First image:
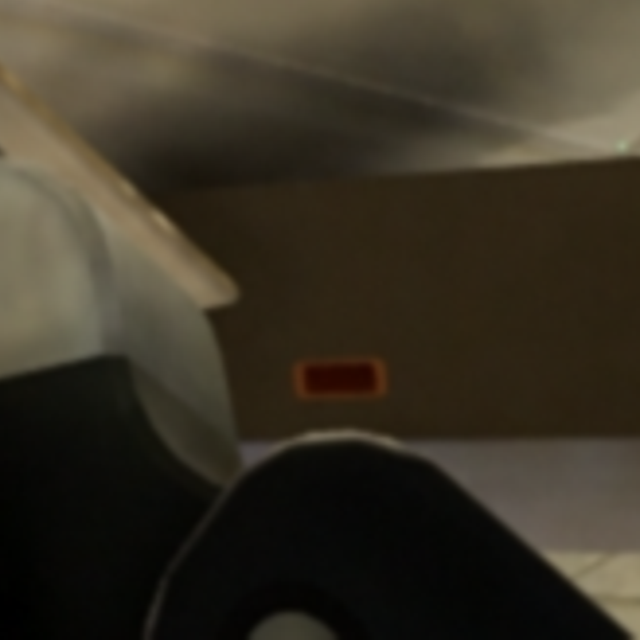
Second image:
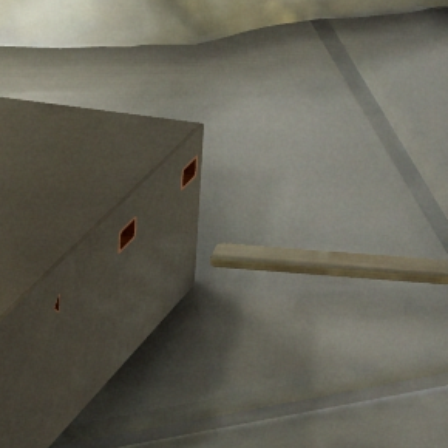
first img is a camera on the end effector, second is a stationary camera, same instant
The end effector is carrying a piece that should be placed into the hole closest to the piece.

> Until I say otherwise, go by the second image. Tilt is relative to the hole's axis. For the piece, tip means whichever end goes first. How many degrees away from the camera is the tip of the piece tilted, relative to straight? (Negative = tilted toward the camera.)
-2°

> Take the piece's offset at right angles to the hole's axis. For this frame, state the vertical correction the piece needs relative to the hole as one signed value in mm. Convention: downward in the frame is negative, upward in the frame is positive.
+1 mm

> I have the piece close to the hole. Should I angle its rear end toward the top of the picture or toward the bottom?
Bottom

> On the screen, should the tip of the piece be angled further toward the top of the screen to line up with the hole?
Yes

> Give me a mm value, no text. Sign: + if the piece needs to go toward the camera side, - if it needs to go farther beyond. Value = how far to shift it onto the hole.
10

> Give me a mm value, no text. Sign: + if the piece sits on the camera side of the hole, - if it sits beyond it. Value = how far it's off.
-10
